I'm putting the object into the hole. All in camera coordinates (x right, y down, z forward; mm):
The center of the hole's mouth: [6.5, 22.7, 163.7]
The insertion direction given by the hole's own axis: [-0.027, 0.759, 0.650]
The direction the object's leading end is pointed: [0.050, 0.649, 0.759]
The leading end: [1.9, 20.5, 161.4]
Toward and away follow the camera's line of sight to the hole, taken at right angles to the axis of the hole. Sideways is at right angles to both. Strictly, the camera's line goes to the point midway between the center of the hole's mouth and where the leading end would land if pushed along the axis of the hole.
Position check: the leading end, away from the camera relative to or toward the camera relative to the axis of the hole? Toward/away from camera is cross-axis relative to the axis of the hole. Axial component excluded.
toward
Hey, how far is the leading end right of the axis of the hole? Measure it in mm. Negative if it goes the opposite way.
-4.7
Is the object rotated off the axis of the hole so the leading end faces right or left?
right
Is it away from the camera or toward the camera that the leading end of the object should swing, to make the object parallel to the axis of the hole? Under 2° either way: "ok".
toward
